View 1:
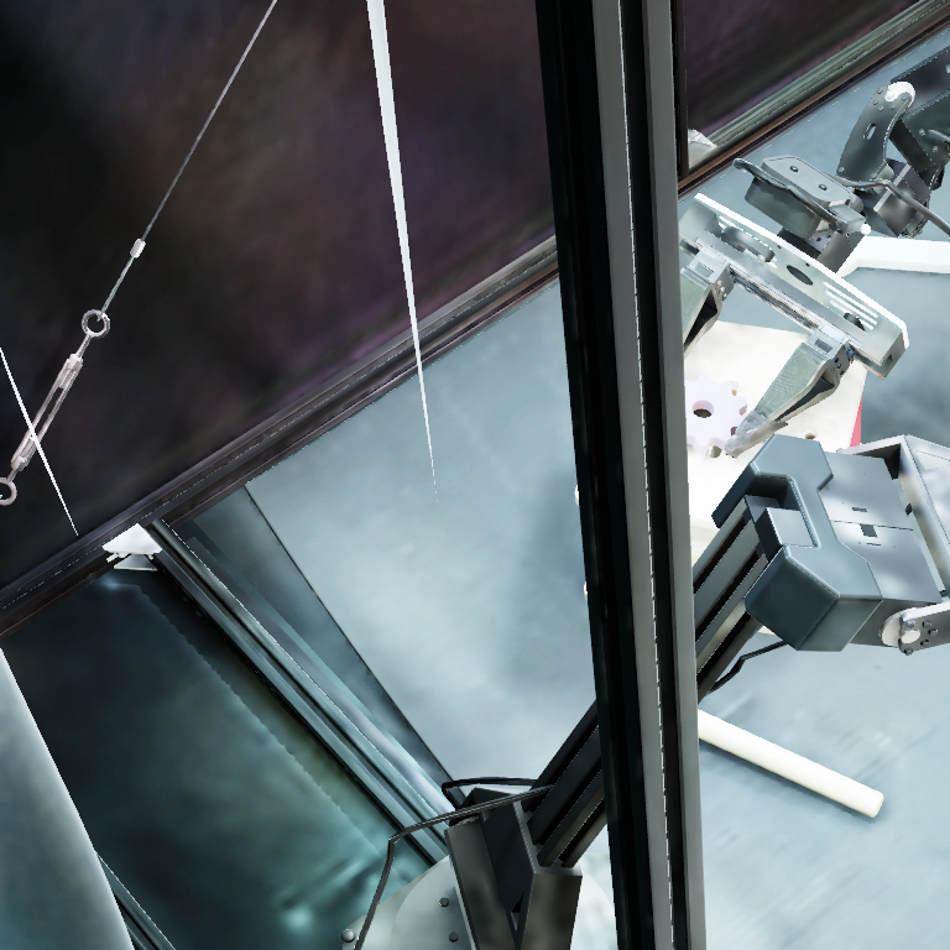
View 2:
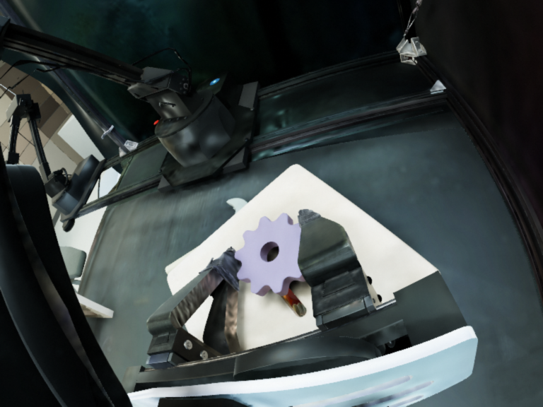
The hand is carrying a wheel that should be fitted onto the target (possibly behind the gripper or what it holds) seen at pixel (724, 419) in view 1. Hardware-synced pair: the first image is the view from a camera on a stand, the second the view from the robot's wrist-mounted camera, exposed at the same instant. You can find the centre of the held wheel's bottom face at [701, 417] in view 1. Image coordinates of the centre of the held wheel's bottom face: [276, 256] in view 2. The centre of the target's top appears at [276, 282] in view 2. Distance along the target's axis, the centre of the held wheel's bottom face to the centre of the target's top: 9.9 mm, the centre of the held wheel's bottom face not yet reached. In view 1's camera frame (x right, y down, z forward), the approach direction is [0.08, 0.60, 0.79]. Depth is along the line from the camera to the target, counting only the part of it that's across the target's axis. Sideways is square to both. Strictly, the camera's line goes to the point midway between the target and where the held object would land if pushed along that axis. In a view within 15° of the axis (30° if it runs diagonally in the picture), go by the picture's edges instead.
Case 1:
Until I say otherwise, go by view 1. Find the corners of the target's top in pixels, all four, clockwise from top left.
[630, 306], [872, 342], [825, 539], [572, 498]
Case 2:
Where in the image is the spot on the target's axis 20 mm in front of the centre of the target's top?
[723, 398]
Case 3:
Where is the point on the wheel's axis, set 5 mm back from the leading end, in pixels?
[702, 412]
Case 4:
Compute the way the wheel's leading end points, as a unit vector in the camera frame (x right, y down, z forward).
[-0.03, 0.58, 0.81]
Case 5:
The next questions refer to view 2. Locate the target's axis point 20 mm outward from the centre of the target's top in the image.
[262, 272]
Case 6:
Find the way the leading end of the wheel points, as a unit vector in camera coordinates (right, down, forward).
[0.48, 0.48, 0.73]
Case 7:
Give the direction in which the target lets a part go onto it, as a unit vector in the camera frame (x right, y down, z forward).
[0.40, 0.56, 0.73]
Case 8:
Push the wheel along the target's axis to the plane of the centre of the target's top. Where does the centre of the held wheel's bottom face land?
[282, 262]
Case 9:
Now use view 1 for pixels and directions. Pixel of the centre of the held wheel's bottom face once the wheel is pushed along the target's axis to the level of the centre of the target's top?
[702, 427]
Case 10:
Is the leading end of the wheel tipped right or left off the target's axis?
left
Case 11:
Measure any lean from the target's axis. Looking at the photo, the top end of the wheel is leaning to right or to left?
right
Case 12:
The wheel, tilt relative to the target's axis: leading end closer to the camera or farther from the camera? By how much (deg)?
farther, 2°
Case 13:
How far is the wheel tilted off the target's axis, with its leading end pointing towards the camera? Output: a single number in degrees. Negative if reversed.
-2
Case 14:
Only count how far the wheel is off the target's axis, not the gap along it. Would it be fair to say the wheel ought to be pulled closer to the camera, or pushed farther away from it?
pushed
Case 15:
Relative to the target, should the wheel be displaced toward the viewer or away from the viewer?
Away from the viewer
